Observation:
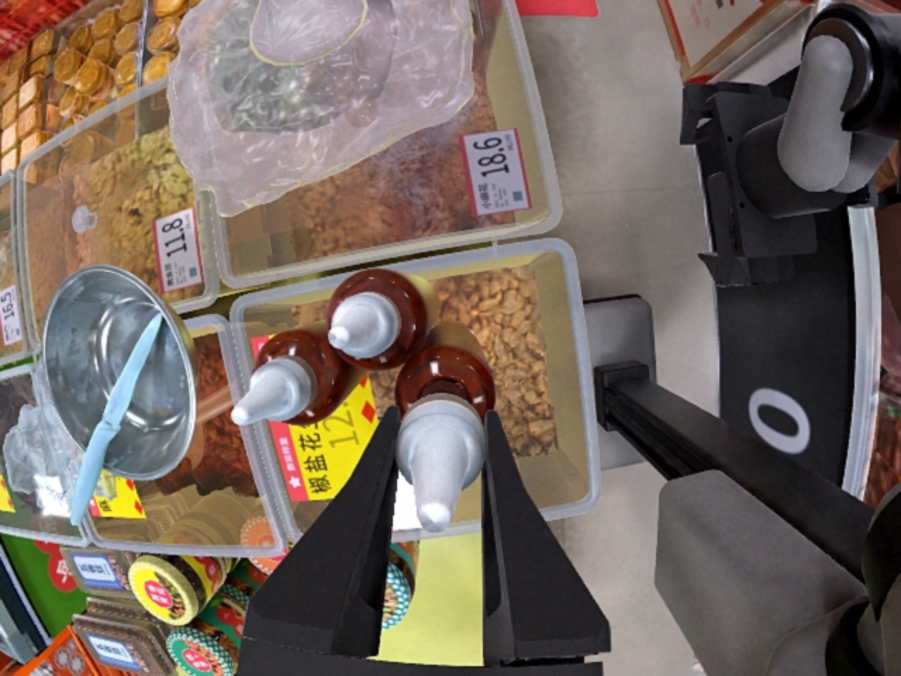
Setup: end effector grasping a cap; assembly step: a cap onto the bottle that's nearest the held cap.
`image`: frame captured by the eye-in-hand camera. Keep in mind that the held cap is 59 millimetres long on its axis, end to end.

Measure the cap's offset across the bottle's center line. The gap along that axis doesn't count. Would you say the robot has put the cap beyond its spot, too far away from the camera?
No
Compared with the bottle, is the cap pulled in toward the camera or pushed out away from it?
Pulled in
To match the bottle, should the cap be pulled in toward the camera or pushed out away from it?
Pushed out
